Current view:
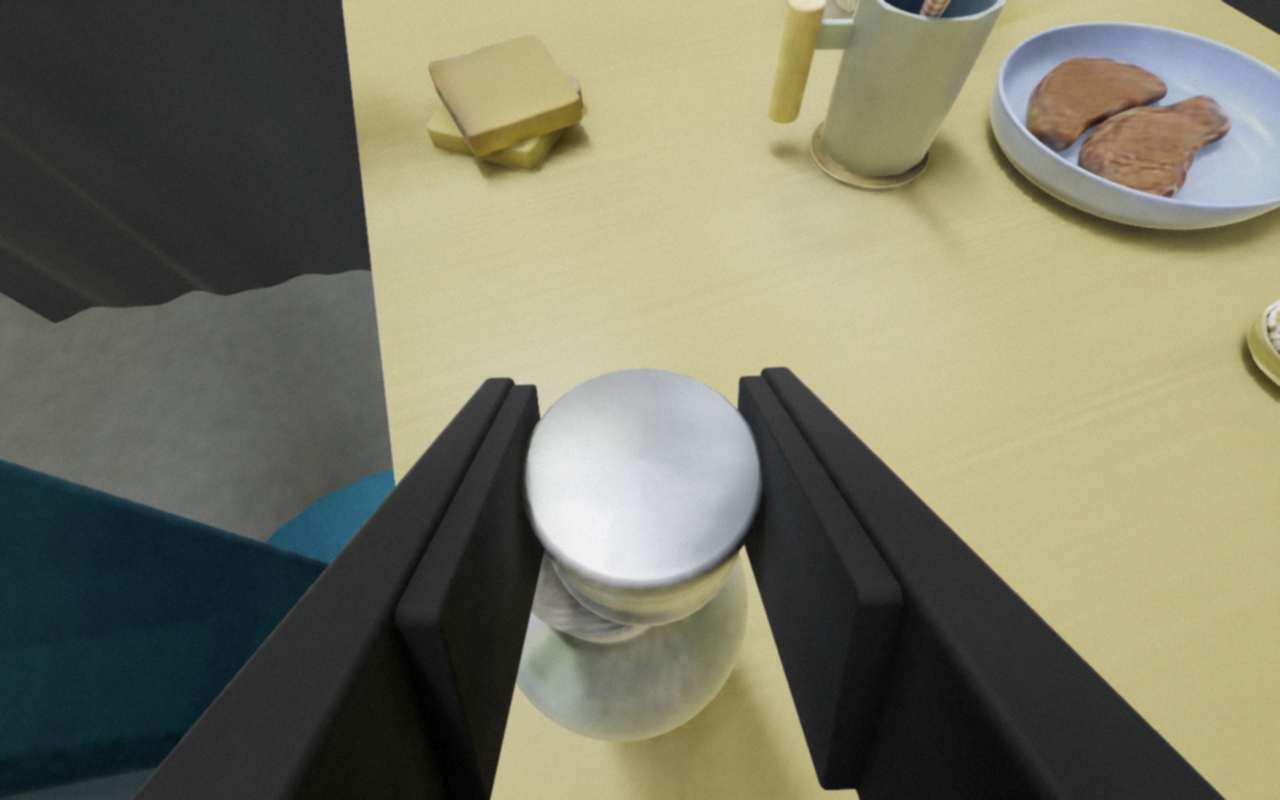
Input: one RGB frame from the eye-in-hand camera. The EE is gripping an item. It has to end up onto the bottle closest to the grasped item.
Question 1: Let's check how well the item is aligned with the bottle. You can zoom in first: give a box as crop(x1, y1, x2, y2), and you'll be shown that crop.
crop(400, 320, 840, 760)
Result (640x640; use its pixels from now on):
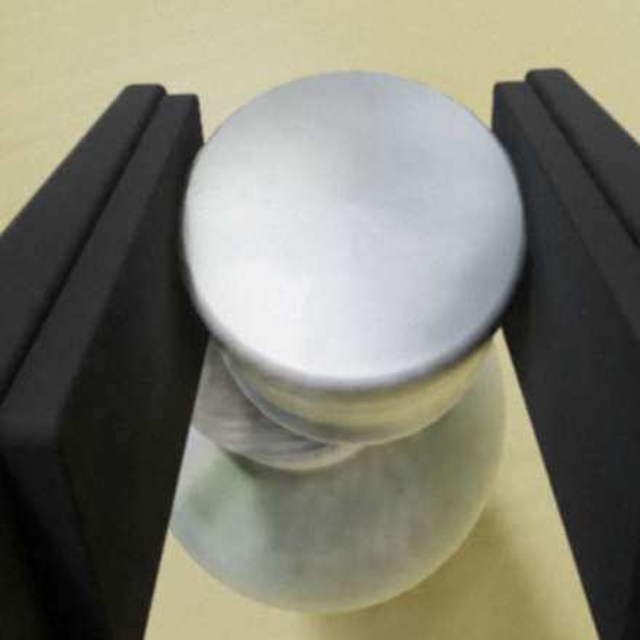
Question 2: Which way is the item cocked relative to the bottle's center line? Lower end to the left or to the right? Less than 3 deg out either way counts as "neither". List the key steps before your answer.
Lower end at (354, 300)
20 mm back along its center line: (352, 217)
If it were straight, that would be at (346, 240)
The difference has a component of 5.3 px to the right
At about 12.13 px/mm, that's 5.3 / 12.13 = 0.4 mm
Its upper end leans asin(0.4 / 20) = 1° that way, so its lower end points to the left
Answer: neither
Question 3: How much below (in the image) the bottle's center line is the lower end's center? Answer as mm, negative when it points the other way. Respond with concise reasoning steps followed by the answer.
Lower end at (354, 300), bottle at (283, 321)
Gap along the axis ≈ 1.9 mm
Pushed straight on, it lands at (354, 304)
Its miss has a component of 16.3 px toward the top of the picture
Scale that way ≈ 9.4 px/mm
Offset = 16.3 / 9.4 = 1.7 mm
Answer: -1.7
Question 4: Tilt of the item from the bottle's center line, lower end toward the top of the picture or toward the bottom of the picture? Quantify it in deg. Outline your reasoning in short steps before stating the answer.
Lower end at (354, 300)
20 mm back along its center line: (352, 217)
If it were straight, that would be at (346, 240)
The difference has a component of 23.5 px toward the top of the picture
At about 11.6 px/mm, that's 23.5 / 11.6 = 2.0 mm
Its upper end leans asin(2.0 / 20) = 6° that way, so its lower end points toward the bottom of the picture
Answer: 6 deg down
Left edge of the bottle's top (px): (156, 322)
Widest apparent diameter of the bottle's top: 261 px
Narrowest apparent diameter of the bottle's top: 247 px
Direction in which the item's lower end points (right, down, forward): [0.02, 0.55, 0.83]
